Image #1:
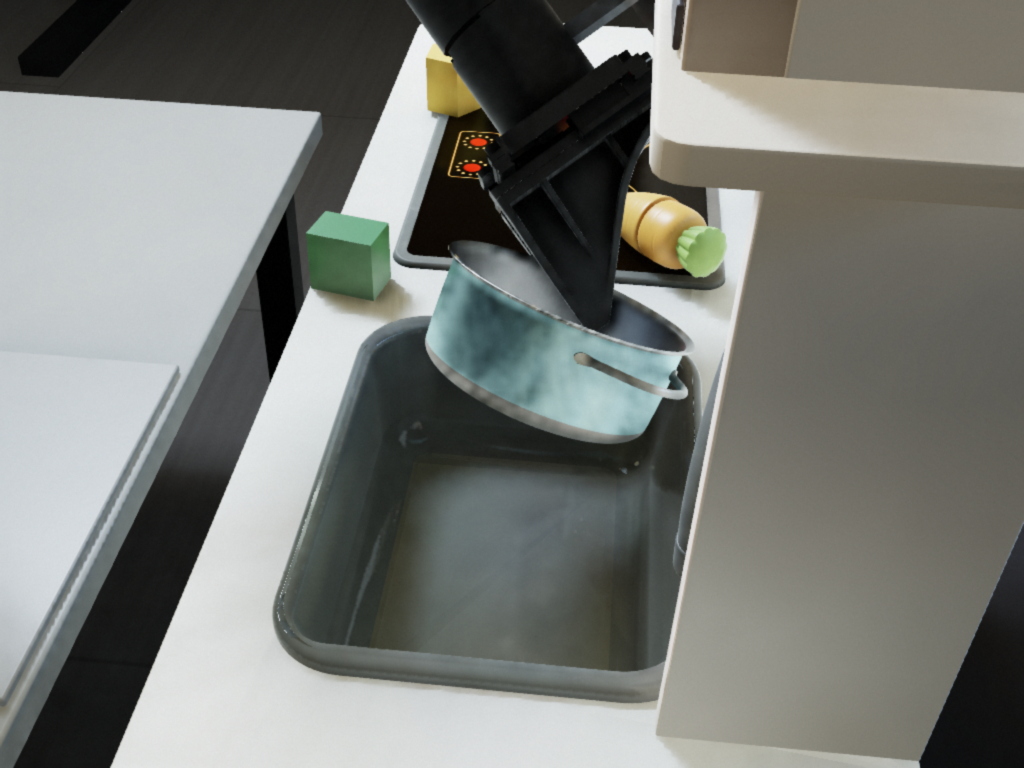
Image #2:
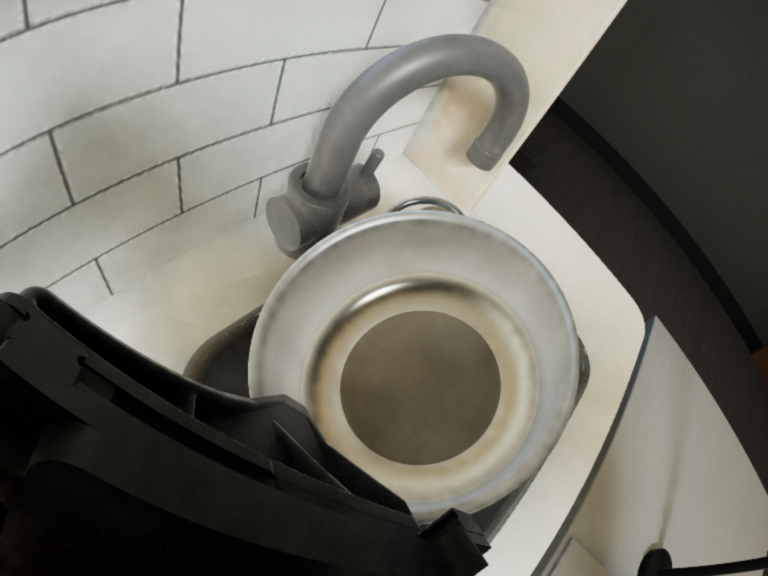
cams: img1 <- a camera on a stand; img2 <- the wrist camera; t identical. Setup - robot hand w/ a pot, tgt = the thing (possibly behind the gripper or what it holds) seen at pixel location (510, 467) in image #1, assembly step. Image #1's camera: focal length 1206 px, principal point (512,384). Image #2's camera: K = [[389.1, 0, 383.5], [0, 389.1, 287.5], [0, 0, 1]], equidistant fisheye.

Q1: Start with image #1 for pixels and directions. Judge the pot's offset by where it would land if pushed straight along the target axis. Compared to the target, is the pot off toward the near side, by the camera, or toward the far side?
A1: Toward the far side, 24.0 mm.

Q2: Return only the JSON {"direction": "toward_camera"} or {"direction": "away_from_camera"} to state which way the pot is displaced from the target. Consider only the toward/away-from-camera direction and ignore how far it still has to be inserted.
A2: {"direction": "away_from_camera"}

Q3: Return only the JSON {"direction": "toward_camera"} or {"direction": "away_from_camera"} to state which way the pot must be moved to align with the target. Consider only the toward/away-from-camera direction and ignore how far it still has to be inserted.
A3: {"direction": "toward_camera"}

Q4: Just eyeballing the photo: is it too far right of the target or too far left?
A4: It's too far right.

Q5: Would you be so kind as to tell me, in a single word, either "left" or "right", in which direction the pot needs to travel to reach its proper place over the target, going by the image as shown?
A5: left

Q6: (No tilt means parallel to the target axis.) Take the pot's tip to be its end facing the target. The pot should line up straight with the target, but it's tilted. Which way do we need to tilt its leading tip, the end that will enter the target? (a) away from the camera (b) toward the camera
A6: a

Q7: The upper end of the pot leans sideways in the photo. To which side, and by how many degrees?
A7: Right, 20°

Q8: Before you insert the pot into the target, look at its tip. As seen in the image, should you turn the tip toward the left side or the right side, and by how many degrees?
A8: The right side, 20 degrees

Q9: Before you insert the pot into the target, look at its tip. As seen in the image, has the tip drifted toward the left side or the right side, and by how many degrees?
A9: The left side, 20 degrees
